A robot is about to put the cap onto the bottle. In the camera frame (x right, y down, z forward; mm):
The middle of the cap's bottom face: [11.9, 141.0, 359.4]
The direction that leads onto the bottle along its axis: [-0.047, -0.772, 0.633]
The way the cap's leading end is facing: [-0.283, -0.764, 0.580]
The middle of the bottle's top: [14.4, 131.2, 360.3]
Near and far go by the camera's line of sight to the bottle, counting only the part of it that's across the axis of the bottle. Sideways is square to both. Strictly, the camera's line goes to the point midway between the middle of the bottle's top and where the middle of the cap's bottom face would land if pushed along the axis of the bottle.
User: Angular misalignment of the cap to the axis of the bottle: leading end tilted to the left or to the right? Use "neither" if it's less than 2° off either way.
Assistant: left
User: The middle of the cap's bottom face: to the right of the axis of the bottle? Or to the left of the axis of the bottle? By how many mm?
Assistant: left, 3.1 mm
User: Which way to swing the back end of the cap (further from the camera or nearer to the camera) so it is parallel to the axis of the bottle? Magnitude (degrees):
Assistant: nearer, 3°
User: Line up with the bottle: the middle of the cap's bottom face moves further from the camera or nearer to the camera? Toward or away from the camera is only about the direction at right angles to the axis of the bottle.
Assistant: nearer
